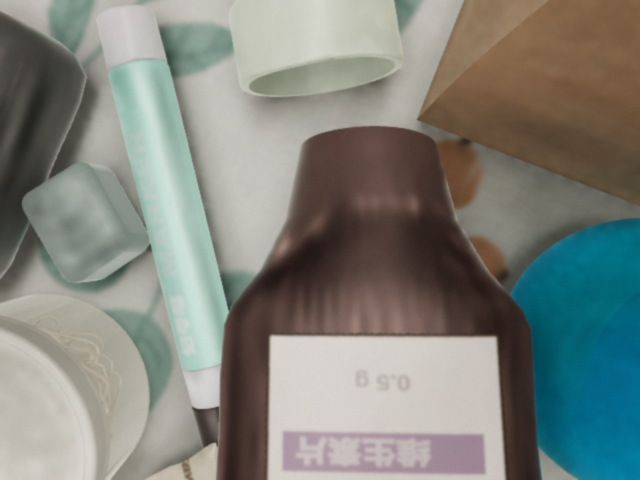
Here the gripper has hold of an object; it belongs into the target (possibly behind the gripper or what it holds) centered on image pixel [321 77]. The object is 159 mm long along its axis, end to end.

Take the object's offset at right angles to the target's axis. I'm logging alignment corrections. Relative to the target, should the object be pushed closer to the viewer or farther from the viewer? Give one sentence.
It should be pushed farther from the viewer.
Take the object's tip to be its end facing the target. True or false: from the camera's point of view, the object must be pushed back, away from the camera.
True
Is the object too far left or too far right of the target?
right
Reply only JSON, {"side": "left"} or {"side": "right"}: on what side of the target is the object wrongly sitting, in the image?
{"side": "right"}
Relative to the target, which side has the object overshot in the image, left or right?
Right
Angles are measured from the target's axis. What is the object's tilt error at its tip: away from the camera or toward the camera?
The tip is off by 16° away from the camera.
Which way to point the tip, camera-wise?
Toward the camera.
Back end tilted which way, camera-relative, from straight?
Toward the camera.
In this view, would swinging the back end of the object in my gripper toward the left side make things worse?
Yes
